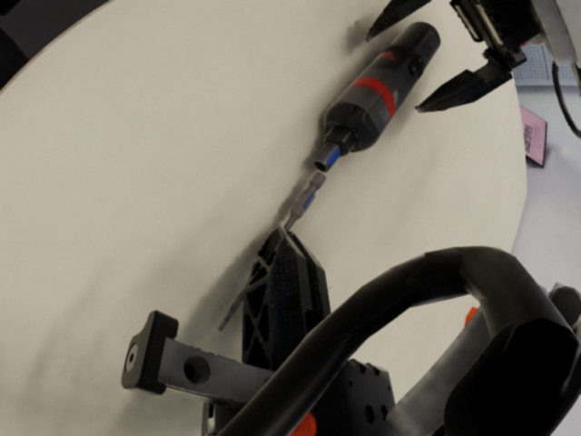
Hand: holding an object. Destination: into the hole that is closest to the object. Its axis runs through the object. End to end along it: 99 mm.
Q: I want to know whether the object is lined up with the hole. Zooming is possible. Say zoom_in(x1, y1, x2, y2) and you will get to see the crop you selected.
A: zoom_in(260, 150, 360, 250)
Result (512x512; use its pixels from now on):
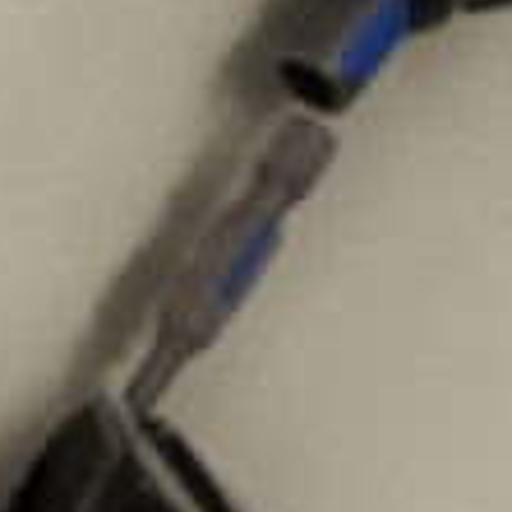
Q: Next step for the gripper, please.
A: Swing the object's rear end 4.2° to the left and 5.6° nearer to the camera, pivoting on its leading end. Move the object 4 mm to the left and 1 mm further from the camera. Then guide it straight in.
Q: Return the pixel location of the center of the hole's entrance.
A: (307,84)
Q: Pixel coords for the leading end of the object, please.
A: (315,128)
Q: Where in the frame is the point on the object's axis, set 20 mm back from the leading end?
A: (214,283)
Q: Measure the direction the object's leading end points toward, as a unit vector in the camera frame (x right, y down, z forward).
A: [0.54, -0.83, 0.14]
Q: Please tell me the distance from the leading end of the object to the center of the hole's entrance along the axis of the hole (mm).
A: 4
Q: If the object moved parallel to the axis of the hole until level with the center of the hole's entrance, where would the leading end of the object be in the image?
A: (334,102)
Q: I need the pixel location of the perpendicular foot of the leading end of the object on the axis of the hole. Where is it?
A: (287,109)
